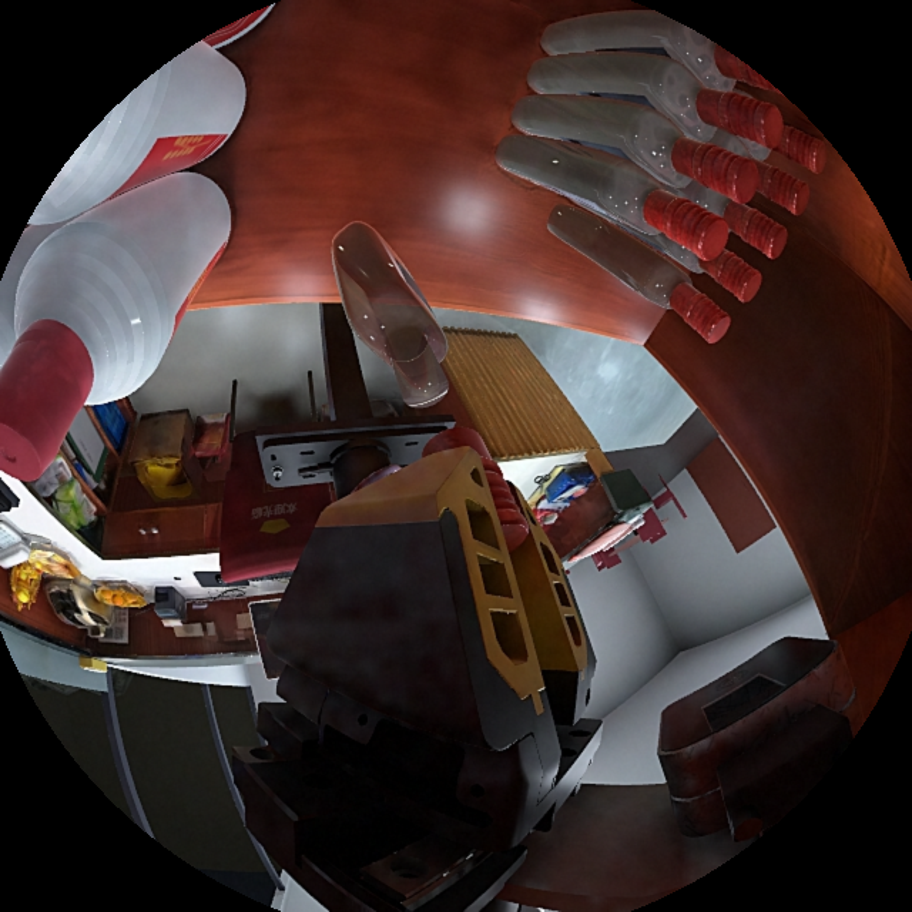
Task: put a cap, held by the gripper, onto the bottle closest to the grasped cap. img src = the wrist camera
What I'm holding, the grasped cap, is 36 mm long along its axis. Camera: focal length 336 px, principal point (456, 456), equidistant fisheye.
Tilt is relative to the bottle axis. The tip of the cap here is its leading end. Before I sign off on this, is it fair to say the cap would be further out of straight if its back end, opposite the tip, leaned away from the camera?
No
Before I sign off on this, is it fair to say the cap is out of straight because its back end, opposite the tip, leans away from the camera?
No
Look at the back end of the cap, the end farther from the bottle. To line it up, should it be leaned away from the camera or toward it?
Away
